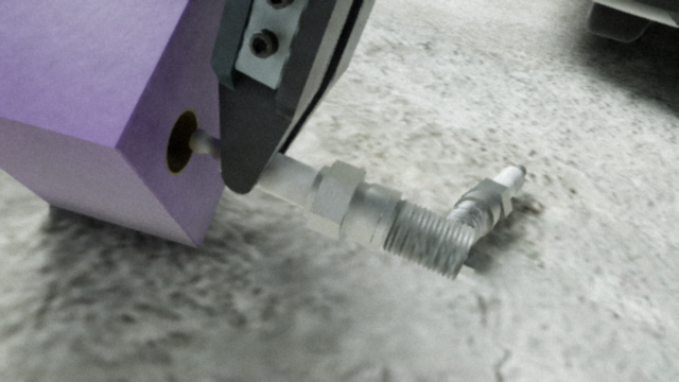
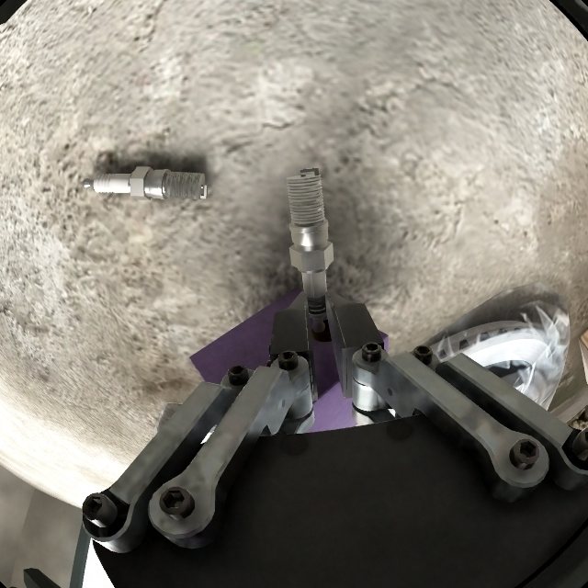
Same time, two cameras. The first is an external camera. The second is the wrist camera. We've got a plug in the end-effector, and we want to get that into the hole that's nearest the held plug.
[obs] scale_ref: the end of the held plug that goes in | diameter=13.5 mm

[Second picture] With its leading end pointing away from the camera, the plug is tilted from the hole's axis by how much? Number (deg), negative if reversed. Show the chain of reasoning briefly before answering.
If it were straight, the plug would be seen about 47° from end-on
It's seen about 53° from end-on
Its rear end leans 53 - 47 = 6° farther from the camera, so its leading end points closer to the camera
Answer: -6
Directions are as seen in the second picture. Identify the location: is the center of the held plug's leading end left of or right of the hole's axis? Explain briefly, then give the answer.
Leading end at (318, 329), hole at (327, 330)
Gap along the axis ≈ 1.4 mm
Pushed straight in, it lands at (319, 331)
Its miss has a component of 8.0 px left
Scale that way ≈ 2.01 px/mm
Offset = 8.0 / 2.01 = 4.0 mm
Answer: left
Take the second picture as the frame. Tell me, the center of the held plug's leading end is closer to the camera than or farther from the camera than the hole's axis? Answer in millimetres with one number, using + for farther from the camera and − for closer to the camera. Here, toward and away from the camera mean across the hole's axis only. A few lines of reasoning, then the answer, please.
The second picture: leading end at (318, 329), hole at (327, 330)
The first picture: leading end at (195, 138), hole at (182, 142)
Let g be the gap along the axis, d the offset away from the second picture's camera, and s the offset to the right in the second picture
s ≈ -4.0 mm
In the second picture it looks 1.4 mm out along the axis: 0.73 g + 0.68 d + 0.01 s = 1.4
In the first picture it looks -1.7 mm across the axis (down is positive): 0.85 d + 0.53 s = -1.7
Solving: g = 1.5 mm, d = 0.5 mm
Answer: 0.5
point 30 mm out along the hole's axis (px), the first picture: (296, 173)
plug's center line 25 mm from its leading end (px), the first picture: (282, 176)
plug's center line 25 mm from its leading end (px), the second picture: (314, 284)
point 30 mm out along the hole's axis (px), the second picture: (317, 280)
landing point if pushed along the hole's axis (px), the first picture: (189, 137)
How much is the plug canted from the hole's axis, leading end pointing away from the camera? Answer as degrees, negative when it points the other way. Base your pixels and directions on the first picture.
2
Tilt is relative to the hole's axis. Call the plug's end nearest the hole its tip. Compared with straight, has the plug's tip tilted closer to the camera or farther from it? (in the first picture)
Farther from the camera.
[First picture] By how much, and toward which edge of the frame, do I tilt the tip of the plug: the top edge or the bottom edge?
8° toward the bottom edge
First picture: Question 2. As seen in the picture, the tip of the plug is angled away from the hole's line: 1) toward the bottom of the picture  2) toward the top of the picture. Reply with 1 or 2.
2
